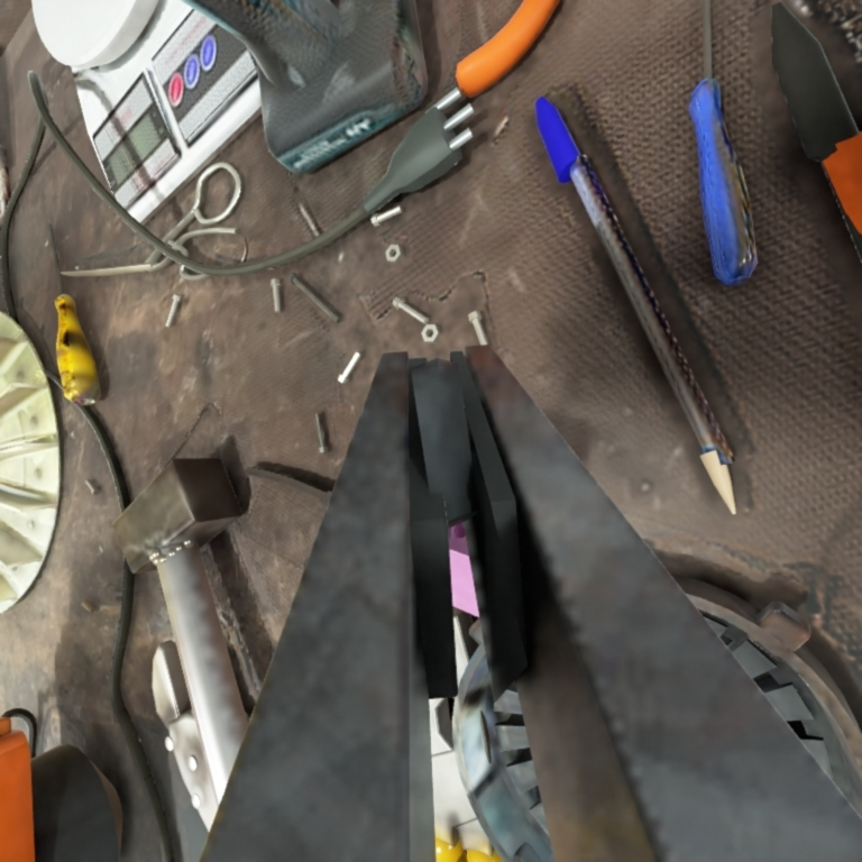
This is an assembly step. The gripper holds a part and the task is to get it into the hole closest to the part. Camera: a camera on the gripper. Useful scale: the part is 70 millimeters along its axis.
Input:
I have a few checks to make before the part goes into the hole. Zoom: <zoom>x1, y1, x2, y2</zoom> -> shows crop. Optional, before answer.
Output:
<zoom>340, 380, 540, 580</zoom>
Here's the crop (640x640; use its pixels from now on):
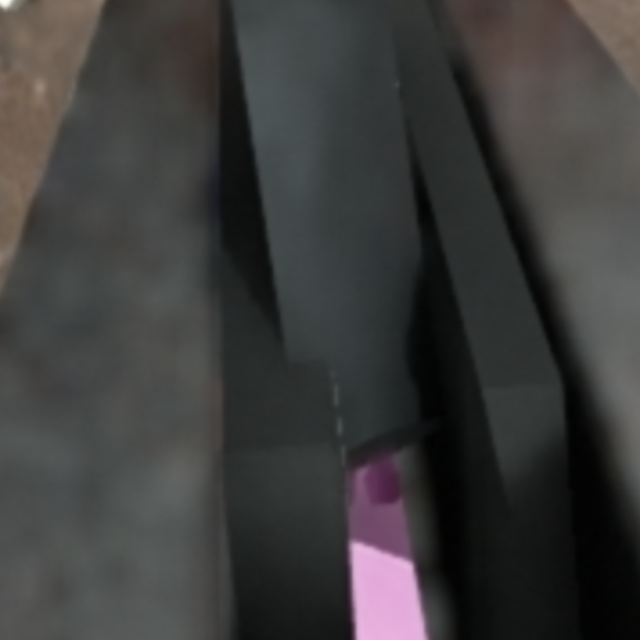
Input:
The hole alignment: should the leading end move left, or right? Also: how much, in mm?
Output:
right, 3.3 mm
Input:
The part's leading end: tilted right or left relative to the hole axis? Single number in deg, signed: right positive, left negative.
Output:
0
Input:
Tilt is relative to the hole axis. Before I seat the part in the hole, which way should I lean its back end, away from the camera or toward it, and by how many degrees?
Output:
Away from the camera, by 26 degrees.
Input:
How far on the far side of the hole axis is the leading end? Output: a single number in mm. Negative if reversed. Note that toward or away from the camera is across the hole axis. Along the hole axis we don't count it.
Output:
-2.7
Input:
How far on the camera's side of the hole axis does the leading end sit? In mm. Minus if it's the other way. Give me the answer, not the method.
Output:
2.7
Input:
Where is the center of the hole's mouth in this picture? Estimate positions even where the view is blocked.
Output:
(389,476)
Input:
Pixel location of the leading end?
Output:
(348,497)
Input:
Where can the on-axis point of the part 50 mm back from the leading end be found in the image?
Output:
(319,196)
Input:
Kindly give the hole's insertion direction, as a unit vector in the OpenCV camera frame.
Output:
[0.08, 0.81, 0.59]
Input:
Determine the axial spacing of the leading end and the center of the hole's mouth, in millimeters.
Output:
1.0 mm
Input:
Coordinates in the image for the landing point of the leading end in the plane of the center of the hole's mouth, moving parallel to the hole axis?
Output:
(348,506)
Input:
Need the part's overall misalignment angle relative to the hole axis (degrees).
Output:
26°
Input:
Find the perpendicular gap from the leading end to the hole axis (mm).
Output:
4.3 mm
